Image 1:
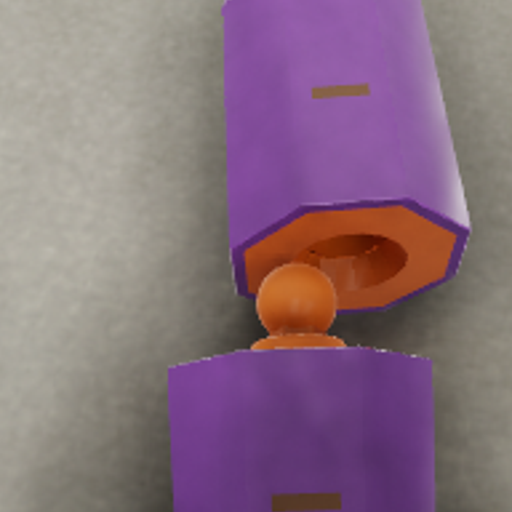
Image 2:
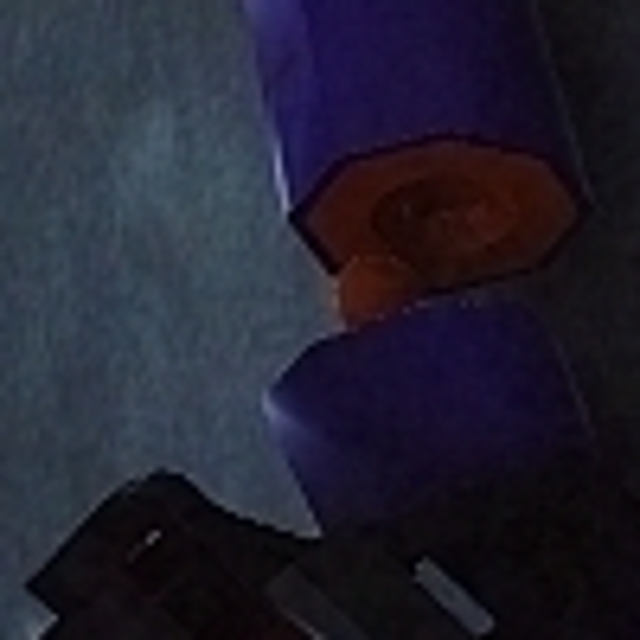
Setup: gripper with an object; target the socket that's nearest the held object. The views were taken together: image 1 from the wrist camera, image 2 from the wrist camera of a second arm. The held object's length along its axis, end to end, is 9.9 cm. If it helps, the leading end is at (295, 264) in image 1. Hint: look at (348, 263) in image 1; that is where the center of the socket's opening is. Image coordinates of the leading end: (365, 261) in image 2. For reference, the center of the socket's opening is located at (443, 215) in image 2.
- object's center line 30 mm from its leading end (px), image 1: (303, 483)
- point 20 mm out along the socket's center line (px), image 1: (363, 391)
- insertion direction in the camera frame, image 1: [-0.09, -0.93, 0.35]
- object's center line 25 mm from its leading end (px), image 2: (441, 439)
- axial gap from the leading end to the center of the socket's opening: 3.3 mm
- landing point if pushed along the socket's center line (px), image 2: (359, 239)
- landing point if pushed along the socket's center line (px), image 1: (293, 243)
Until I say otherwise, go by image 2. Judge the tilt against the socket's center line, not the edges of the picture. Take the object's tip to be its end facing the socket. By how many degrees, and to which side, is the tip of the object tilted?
9° to the left
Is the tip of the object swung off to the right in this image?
No.
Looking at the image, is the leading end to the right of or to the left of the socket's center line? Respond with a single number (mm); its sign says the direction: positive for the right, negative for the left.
-10.3
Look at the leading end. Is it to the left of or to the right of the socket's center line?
left
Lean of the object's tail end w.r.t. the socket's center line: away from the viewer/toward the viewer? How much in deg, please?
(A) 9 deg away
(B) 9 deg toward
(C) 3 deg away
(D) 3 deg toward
A
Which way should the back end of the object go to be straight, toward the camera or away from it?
Toward the camera, by 9°.
